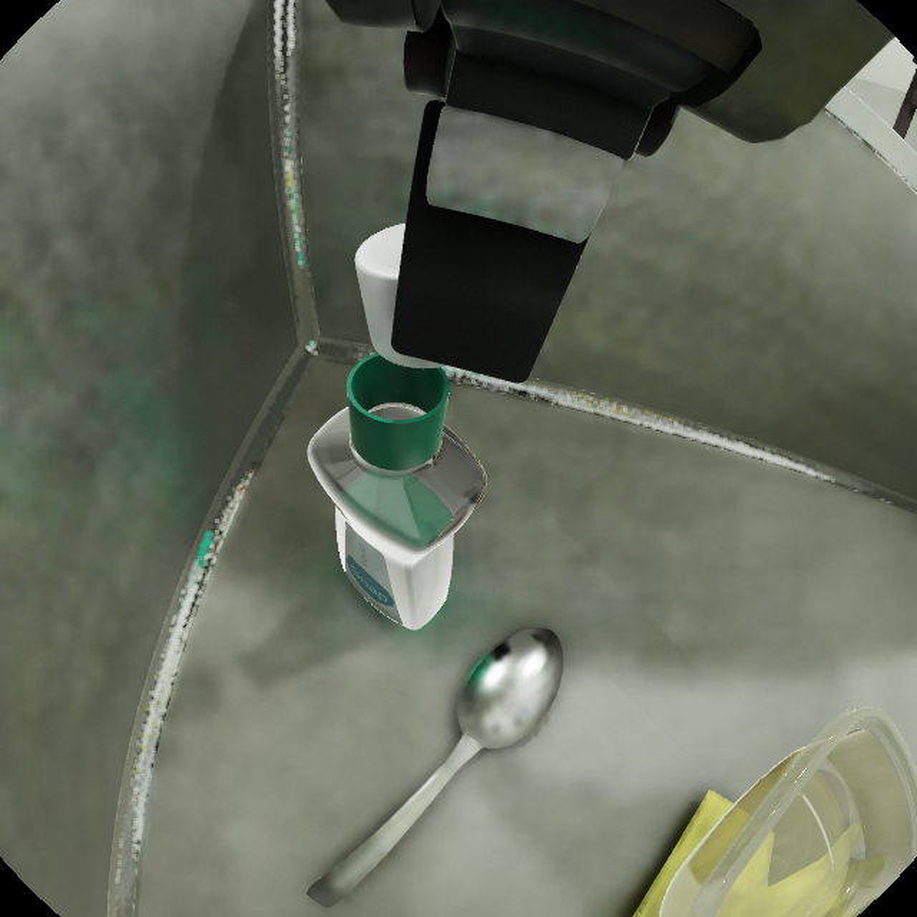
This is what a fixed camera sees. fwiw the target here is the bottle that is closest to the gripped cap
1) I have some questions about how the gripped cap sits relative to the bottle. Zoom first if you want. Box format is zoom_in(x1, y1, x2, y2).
zoom_in(300, 210, 560, 470)
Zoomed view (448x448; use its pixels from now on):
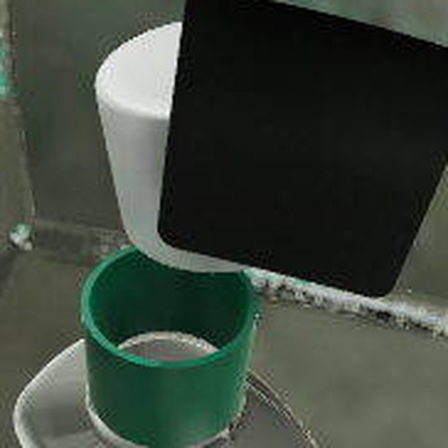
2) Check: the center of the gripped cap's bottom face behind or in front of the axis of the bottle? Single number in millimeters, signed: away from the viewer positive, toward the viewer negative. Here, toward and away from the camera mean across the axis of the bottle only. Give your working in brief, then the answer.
Bottom at (225, 202), bottle at (169, 298)
Gap along the axis ≈ 8.4 mm
Pushed straight on, it lands at (219, 258)
Its miss has a component of 44.2 px away from the viewer
Scale that way ≈ 5.89 px/mm
Offset = 44.2 / 5.89 = 7.5 mm
Answer: 7.5
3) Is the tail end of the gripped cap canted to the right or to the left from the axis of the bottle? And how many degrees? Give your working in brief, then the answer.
Bottom at (225, 202)
10 mm back along its center line: (218, 127)
If it were straight, that would be at (234, 127)
The difference has a component of 16.2 px to the left
At about 9.68 px/mm, that's 16.2 / 9.68 = 1.7 mm
Its tail end leans asin(1.7 / 10) = 10° that way, so its bottom points to the right
Answer: left, 10°
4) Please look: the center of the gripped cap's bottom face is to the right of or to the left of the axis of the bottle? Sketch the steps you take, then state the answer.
Bottom at (225, 202), bottle at (169, 298)
Gap along the axis ≈ 8.4 mm
Pushed straight on, it lands at (219, 258)
Its miss has a component of 45.8 px to the right
Scale that way ≈ 8.55 px/mm
Offset = 45.8 / 8.55 = 5.4 mm
Answer: right
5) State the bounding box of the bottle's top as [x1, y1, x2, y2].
[81, 240, 258, 367]
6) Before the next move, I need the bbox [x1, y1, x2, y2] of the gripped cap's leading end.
[122, 146, 329, 273]
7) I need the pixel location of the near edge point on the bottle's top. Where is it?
(162, 368)
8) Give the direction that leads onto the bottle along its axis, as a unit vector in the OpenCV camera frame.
[-0.14, 0.57, 0.81]
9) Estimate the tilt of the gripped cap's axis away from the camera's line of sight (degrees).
52°
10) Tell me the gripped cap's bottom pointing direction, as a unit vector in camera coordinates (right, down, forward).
[0.03, 0.56, 0.83]
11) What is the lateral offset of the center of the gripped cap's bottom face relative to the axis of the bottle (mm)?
9.2 mm
